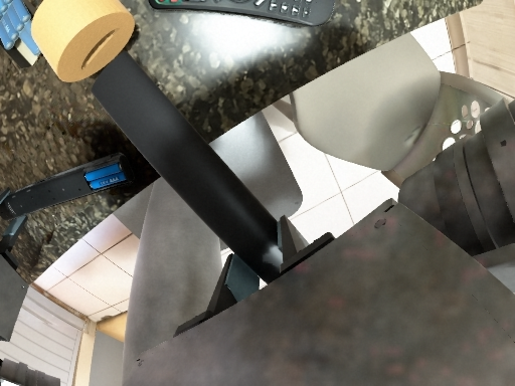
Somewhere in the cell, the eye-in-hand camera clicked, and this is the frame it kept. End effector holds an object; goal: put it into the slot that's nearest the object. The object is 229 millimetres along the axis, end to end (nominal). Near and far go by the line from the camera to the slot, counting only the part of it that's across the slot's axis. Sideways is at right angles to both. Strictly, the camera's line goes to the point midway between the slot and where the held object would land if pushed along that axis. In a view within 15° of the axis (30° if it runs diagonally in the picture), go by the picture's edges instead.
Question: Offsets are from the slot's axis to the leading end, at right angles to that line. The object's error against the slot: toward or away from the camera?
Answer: Away

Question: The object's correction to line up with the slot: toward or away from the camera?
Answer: Toward

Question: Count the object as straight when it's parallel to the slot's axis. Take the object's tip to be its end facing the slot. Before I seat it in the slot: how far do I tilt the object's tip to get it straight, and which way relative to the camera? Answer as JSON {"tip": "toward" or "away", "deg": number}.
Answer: {"tip": "toward", "deg": 5}

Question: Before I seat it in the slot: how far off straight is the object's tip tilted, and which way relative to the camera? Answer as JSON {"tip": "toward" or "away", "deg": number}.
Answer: {"tip": "away", "deg": 5}

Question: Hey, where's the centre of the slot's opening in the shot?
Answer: (97,48)

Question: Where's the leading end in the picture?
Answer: (105,71)

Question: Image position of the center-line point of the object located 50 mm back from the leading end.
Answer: (148,123)

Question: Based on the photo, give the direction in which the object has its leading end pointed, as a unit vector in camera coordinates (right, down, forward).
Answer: [-0.64, -0.73, -0.23]

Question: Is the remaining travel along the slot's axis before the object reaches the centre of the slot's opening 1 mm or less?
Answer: no

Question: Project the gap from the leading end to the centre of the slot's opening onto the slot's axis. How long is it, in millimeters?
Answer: 17.9 mm

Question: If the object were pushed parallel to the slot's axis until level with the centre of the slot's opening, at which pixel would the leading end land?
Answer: (92,54)

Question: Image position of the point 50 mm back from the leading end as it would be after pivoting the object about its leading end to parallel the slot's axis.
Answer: (148,124)

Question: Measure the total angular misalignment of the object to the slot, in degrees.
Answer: 5°
